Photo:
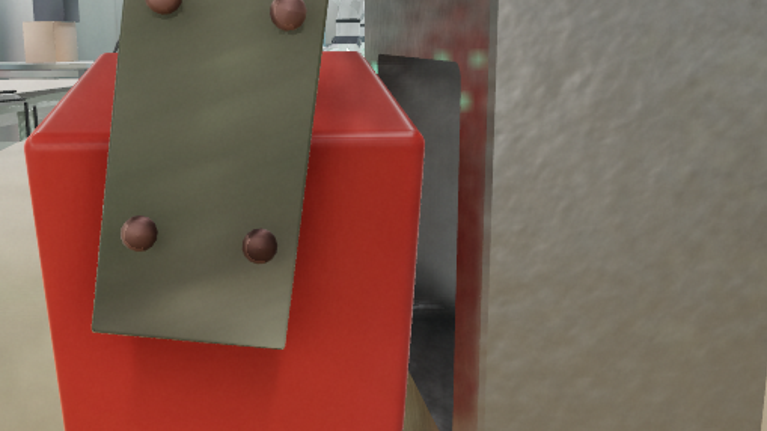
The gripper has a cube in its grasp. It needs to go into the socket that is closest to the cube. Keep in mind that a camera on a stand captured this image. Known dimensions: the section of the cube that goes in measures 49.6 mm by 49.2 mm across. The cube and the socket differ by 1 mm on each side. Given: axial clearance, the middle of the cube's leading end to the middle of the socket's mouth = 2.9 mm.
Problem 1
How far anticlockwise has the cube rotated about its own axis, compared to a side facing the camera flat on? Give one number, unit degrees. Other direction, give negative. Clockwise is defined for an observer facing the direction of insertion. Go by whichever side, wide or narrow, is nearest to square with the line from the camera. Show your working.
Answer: Across its leading end, its midline runs from (375, 343) to (390, 82)
Square to the camera, that would run from (388, 370) to (376, 80)
So it's rolled about 27° clockwise
Answer: -27

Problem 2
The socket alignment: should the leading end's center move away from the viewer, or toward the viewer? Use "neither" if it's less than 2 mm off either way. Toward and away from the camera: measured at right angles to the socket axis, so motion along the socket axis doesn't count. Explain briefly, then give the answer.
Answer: Leading end at (382, 222), socket at (407, 217)
Gap along the axis ≈ 2.9 mm
Pushed straight in, it lands at (399, 222)
Its miss has a component of 8.8 px away from the viewer
Scale that way ≈ 1.36 px/mm
Offset = 8.8 / 1.36 = 6.5 mm
Answer: toward

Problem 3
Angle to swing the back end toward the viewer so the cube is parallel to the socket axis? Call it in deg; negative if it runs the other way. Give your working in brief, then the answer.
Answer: If it were straight, the cube would be seen about 79° from end-on
It's seen about 79° from end-on
Its back end leans 79 - 79 = 0°
Answer: 0

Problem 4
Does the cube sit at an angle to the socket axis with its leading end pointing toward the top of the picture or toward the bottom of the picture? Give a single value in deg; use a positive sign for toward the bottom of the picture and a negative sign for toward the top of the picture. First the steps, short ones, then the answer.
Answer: Leading end at (382, 222)
50 mm back along its center line: (83, 232)
If it were straight, that would be at (82, 234)
The difference has a component of 1.7 px toward the top of the picture
At about 6.1 px/mm, that's 1.7 / 6.1 = 0.3 mm
Its back end leans asin(0.3 / 50) = 0° that way
Answer: 0

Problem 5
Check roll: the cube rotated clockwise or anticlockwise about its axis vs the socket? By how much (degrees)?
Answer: clockwise, 11°

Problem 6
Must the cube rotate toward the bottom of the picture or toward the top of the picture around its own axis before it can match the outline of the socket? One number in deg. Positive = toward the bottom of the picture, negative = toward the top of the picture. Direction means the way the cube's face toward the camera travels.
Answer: -11

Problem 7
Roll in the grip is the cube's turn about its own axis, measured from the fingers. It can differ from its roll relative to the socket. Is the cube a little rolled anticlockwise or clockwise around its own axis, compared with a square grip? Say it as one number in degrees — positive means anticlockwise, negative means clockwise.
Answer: -13

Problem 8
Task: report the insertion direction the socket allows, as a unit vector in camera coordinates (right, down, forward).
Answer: [1.00, -0.03, 0.08]

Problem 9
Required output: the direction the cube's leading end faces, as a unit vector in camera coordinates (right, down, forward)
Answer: [1.00, -0.02, 0.08]
